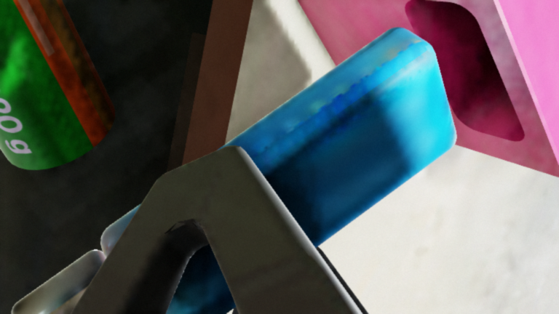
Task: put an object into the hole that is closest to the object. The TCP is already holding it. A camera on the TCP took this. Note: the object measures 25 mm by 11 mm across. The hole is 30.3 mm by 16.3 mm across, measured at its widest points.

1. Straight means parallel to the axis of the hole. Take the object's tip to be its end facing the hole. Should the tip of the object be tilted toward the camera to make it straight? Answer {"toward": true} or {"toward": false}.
{"toward": false}
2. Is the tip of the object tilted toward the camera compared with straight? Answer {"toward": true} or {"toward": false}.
{"toward": true}
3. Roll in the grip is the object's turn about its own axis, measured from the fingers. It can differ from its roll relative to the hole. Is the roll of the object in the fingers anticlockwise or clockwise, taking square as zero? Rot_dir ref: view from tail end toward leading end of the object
Clockwise
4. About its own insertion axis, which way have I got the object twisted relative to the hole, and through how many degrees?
Clockwise, through 13 degrees.
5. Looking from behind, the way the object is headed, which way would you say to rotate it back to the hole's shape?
Counterclockwise.
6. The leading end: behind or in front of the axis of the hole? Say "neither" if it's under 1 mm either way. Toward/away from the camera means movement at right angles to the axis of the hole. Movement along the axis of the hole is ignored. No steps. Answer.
neither
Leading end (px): (433, 83)
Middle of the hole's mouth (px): (464, 73)
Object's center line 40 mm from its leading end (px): (242, 220)
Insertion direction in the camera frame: [0.70, -0.67, 0.23]
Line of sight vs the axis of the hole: 60°
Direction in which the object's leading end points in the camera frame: [0.81, -0.58, 0.10]
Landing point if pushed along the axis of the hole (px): (453, 62)
